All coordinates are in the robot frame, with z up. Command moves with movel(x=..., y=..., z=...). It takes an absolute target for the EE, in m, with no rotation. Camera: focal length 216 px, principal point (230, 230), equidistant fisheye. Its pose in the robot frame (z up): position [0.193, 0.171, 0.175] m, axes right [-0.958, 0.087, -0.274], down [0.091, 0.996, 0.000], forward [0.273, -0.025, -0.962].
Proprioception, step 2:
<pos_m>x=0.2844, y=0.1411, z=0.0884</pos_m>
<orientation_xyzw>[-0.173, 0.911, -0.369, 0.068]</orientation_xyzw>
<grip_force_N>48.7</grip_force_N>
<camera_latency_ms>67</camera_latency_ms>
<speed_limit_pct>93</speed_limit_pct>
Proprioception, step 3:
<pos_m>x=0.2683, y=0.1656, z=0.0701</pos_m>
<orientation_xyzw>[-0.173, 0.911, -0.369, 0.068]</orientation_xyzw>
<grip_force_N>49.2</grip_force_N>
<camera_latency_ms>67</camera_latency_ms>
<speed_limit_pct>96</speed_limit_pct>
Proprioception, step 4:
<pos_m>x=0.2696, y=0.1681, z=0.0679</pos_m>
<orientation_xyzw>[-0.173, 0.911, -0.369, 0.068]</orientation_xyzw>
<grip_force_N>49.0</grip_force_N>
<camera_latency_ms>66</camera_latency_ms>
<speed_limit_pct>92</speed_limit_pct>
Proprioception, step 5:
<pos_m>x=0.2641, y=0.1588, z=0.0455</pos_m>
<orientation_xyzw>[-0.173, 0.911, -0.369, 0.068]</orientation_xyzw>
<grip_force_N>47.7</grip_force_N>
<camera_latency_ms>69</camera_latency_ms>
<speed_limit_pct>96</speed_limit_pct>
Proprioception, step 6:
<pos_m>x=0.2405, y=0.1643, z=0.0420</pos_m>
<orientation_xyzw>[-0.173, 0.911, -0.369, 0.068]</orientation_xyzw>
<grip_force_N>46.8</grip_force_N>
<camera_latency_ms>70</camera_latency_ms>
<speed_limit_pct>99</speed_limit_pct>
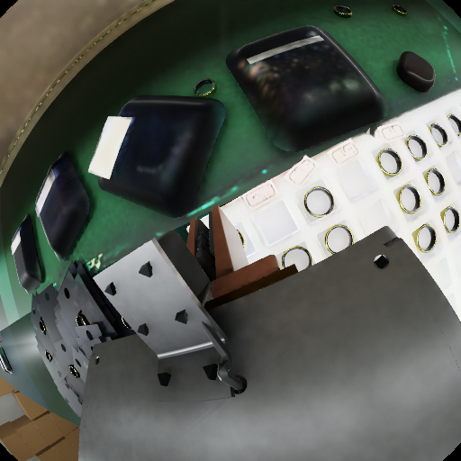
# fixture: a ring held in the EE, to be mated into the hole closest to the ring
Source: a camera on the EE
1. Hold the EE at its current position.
movel(x=0.2405, y=0.1643, z=0.0420)
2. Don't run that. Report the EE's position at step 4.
x=0.2696, y=0.1681, z=0.0679
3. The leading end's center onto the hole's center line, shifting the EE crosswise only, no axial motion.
movel(x=0.2414, y=0.1642, z=0.0420)
